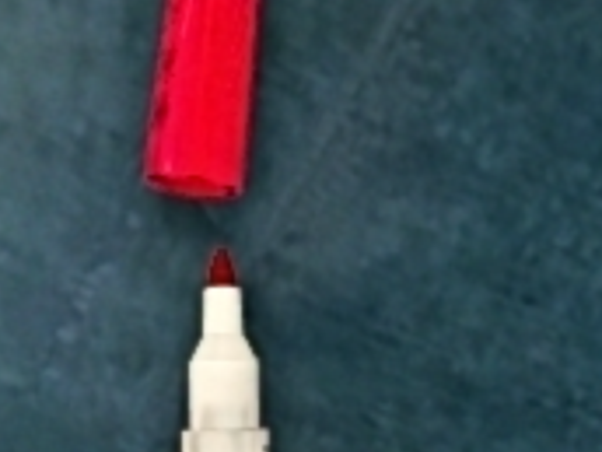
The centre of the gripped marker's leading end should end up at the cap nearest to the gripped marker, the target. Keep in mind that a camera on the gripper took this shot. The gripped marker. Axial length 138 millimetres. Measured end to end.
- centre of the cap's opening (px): (193, 187)
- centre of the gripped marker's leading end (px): (221, 249)
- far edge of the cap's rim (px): (193, 194)
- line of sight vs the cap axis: 79°
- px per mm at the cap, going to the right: 5.7
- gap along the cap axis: 10 mm
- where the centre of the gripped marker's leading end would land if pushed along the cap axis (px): (228, 190)
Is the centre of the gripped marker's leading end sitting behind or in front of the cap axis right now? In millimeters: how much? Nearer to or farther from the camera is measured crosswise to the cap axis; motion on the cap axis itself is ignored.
Can't tell exactly from this view: somewhere between 9 mm in front and 4 mm behind. A closer look or another angle would help.
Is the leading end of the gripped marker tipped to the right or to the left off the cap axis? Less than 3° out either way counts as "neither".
left
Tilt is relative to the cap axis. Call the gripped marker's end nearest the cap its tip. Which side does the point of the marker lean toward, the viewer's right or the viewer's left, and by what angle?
The viewer's left, 8°
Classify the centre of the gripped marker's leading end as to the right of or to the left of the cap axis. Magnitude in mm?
right, 6 mm
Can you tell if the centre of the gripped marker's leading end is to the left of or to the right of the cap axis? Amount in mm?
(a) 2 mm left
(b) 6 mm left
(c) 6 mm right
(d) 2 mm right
c
